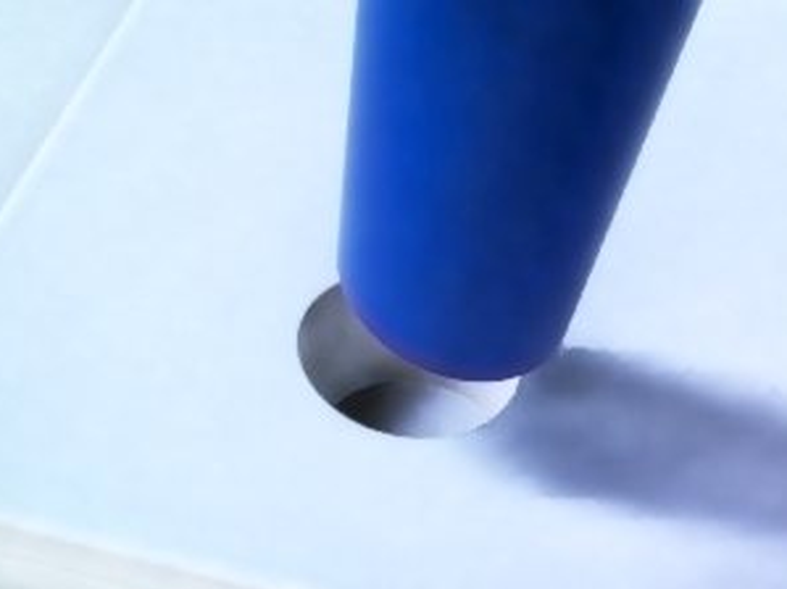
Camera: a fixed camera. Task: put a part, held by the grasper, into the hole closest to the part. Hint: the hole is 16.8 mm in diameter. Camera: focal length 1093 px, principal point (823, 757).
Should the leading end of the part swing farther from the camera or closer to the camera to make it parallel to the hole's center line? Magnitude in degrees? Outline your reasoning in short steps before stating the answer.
Leading end at (457, 284)
20 mm back along its center line: (511, 64)
If it were straight, that would be at (462, 12)
The difference has a component of 36.1 px closer to the camera
At about 12.66 px/mm, that's 36.1 / 12.66 = 2.9 mm
Its upper end leans asin(2.9 / 20) = 8° that way, so its leading end points farther from the camera
So: 8° closer

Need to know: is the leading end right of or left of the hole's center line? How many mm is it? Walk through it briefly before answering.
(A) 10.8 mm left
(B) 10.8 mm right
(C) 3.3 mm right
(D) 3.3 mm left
Leading end at (457, 284), hole at (411, 351)
Gap along the axis ≈ 12.6 mm
Pushed straight in, it lands at (455, 400)
Its miss has a component of 43.6 px right
Scale that way ≈ 13.1 px/mm
Offset = 43.6 / 13.1 = 3.3 mm
So: C

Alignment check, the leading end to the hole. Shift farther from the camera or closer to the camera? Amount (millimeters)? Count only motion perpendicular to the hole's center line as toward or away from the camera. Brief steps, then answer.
Leading end at (457, 284), hole at (411, 351)
Gap along the axis ≈ 12.6 mm
Pushed straight in, it lands at (455, 400)
Its miss has a component of 44.7 px closer to the camera
Scale that way ≈ 9.89 px/mm
Offset = 44.7 / 9.89 = 4.5 mm
So: 4.5 mm farther

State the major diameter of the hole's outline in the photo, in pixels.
222

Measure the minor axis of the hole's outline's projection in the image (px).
162

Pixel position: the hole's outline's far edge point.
(411, 271)

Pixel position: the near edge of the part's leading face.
(457, 384)

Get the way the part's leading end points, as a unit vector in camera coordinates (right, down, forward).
[-0.44, 0.23, 0.87]
